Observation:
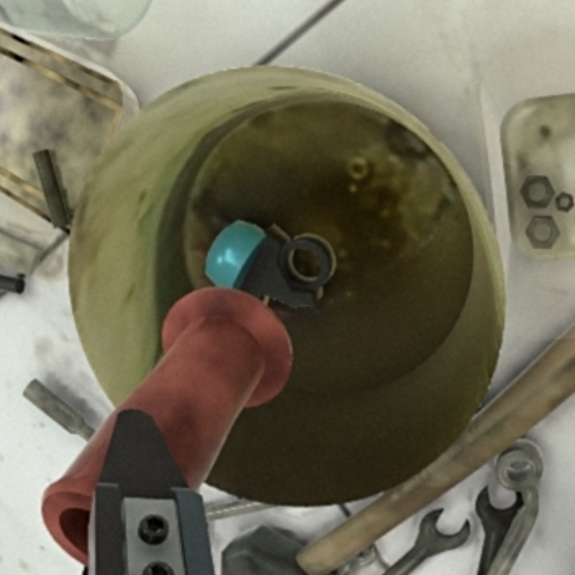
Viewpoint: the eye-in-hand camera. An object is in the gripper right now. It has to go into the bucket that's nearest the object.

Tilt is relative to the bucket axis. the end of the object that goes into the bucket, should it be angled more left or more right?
right
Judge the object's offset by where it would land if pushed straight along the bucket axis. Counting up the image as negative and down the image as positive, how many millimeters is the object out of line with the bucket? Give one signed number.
+6 mm
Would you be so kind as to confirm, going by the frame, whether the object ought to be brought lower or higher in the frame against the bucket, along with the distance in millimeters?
Higher, 6 mm
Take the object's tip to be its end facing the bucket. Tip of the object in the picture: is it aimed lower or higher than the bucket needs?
higher
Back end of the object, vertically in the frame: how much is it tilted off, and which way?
8°, down
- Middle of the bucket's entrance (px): [262, 307]
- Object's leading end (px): [228, 346]
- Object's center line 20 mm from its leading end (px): [204, 380]
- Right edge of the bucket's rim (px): [500, 337]
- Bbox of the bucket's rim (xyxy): [71, 69, 501, 504]
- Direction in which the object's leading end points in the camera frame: [0.38, -0.32, 0.87]
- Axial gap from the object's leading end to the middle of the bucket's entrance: 24 mm
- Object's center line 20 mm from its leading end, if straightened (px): [201, 370]
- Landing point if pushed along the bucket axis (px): [253, 322]
